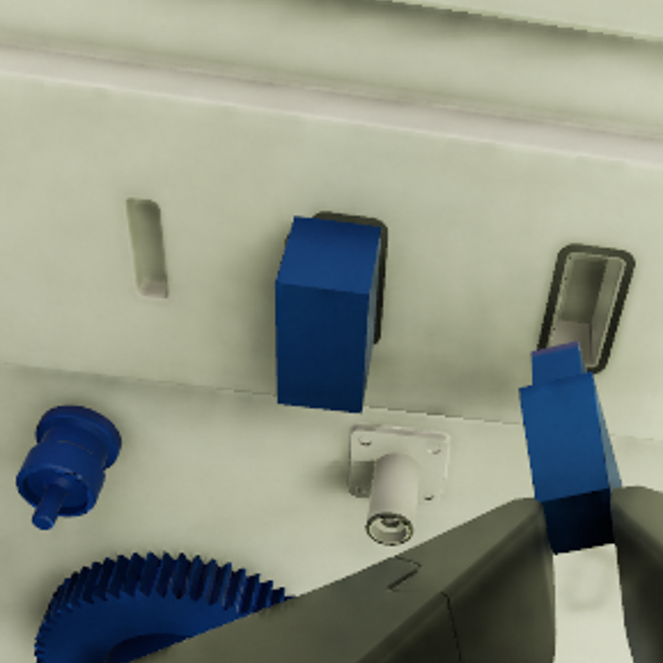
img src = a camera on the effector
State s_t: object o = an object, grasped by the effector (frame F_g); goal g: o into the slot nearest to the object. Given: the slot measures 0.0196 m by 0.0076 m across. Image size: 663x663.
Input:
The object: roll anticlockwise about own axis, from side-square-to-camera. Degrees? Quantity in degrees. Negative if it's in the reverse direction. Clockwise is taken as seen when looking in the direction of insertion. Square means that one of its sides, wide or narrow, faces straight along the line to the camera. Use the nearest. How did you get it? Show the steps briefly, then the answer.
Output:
Across its leading end, its midline runs from (546,402) to (592,391)
Square to the camera, that would run from (545,399) to (592,394)
So it's rolled about 9° anticlockwise
So: 9
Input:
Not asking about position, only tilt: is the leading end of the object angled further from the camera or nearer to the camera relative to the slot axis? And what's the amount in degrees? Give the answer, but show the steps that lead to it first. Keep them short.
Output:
Leading end at (569,396)
20 mm back along its center line: (577,491)
If it were straight, that would be at (573,498)
The difference has a component of 7.1 px nearer to the camera
At about 5.31 px/mm, that's 7.1 / 5.31 = 1.3 mm
Its tail end leans asin(1.3 / 20) = 4° that way, so its leading end points further from the camera
So: 4 deg further
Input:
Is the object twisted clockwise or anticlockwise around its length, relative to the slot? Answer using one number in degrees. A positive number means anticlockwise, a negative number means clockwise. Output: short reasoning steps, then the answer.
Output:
Across its leading end, its midline runs from (546,402) to (592,391)
Matched to the slot, that would run from (546,394) to (592,399)
So it's rolled about 24° anticlockwise
So: 24
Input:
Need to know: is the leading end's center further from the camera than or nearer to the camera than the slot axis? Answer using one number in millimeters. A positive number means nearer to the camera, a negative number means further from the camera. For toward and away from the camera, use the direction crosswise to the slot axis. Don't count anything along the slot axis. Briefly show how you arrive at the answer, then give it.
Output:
Leading end at (569,396), slot at (583,313)
Gap along the axis ≈ 14.3 mm
Pushed straight in, it lands at (566,335)
Its miss has a component of 21.1 px further from the camera
Scale that way ≈ 5.31 px/mm
Offset = 21.1 / 5.31 = 4.0 mm
So: -4.0
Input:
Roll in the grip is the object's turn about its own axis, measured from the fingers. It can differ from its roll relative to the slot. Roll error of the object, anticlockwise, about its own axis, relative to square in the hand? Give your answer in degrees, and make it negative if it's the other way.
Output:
7
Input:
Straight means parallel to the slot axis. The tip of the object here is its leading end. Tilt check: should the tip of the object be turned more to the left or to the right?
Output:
right
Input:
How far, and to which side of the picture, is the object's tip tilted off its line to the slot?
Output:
2° to the left
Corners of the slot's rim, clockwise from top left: (570,254), (623,261), (594,366), (546,360)
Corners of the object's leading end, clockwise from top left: (530,351), (578,340), (605,439), (561,448)
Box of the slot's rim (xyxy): [546, 254, 623, 366]
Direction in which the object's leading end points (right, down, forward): [0.00, -0.67, 0.74]
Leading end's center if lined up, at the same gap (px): (587,374)
